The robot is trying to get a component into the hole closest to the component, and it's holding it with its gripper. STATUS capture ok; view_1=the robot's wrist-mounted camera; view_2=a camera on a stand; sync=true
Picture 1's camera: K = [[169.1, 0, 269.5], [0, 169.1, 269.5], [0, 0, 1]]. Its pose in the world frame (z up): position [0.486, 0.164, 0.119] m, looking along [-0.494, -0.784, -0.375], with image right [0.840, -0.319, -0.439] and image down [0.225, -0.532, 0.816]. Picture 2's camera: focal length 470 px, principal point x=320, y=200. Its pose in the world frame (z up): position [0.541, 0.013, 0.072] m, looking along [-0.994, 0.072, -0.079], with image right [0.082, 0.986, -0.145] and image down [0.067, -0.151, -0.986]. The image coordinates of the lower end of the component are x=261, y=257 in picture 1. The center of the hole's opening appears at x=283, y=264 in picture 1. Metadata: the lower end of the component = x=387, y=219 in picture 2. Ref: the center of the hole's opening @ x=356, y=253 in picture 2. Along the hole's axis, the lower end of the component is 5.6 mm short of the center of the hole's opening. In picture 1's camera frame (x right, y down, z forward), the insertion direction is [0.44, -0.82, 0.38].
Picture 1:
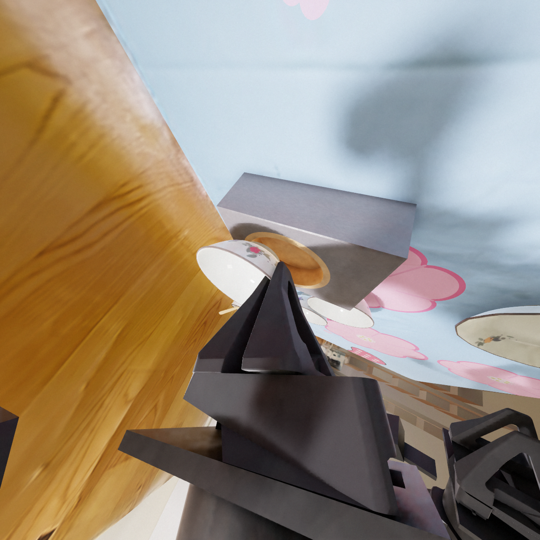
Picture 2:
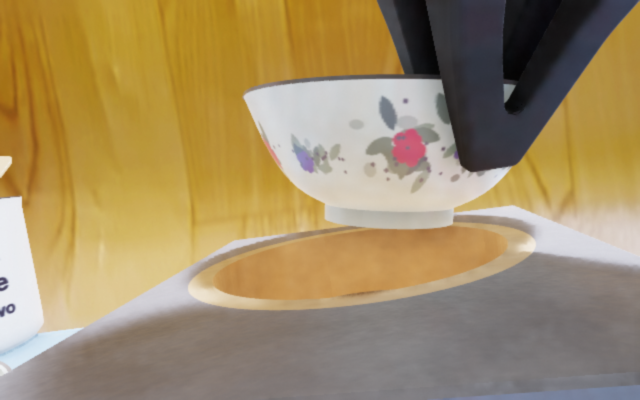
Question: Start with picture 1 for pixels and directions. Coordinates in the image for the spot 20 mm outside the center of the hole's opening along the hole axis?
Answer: x=275, y=281
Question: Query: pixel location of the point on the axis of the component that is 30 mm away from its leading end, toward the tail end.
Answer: x=245, y=280
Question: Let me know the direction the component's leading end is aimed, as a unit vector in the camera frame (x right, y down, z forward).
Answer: [0.46, -0.73, 0.51]
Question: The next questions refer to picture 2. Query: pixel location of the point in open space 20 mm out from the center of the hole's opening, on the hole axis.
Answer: x=345, y=182
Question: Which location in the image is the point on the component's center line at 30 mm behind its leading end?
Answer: x=390, y=123
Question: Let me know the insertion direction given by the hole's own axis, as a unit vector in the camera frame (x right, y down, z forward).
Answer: [0.15, 0.99, 0.08]
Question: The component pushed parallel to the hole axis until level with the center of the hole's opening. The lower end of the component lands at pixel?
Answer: x=389, y=236
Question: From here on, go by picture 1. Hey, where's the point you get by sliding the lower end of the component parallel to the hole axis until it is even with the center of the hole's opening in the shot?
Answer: x=264, y=253
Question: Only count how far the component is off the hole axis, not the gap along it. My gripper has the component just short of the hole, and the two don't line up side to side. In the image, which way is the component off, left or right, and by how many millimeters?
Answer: Left, 22.5 mm
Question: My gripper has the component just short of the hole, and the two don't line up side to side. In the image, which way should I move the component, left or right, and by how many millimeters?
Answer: Right, 22.5 mm
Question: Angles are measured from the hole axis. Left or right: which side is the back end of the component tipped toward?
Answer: Left
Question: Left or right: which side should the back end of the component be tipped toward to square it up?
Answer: Right
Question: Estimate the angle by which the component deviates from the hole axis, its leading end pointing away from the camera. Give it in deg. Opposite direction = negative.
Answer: 9
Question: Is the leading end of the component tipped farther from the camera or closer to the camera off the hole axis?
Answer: farther
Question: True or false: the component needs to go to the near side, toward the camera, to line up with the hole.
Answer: False
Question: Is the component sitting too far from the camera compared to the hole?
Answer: No
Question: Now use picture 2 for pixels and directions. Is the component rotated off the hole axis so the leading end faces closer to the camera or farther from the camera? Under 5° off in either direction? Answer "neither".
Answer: neither
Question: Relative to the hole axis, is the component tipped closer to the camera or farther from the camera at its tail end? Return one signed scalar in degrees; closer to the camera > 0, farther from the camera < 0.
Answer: 0
